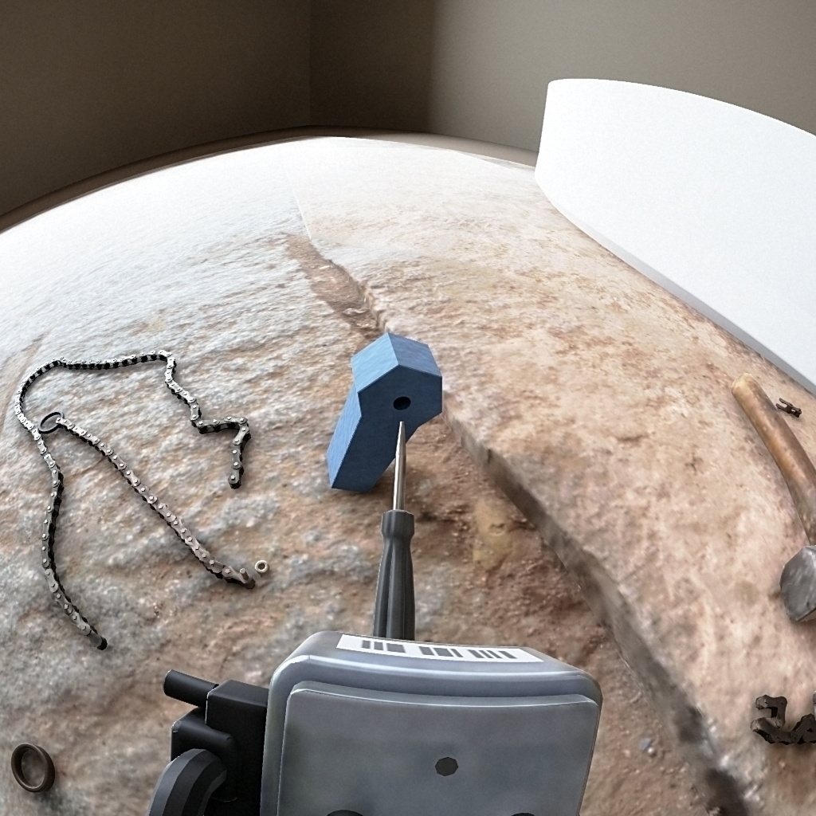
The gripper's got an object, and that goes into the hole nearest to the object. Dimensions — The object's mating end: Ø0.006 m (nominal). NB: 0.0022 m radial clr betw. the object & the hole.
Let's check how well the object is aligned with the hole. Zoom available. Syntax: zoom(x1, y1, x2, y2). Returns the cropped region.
zoom(340, 360, 450, 470)
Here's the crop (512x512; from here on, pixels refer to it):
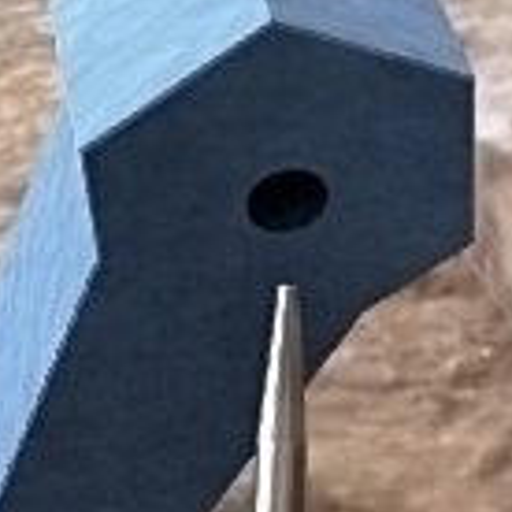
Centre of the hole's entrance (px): (287, 201)
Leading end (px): (288, 289)
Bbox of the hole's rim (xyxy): [246, 170, 328, 232]
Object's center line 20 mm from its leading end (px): (282, 445)
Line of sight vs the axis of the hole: 44 degrees
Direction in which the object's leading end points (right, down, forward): [0.03, -0.87, 0.49]
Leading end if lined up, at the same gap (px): (311, 277)
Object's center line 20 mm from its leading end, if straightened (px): (325, 413)
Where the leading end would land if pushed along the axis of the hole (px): (265, 213)
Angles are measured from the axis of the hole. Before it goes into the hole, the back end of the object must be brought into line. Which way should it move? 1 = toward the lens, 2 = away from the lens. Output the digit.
1
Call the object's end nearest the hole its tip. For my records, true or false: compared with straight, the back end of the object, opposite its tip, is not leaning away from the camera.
False
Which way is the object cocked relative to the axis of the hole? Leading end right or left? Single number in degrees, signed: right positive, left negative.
17
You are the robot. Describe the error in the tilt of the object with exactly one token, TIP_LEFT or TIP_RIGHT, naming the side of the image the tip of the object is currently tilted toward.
TIP_RIGHT
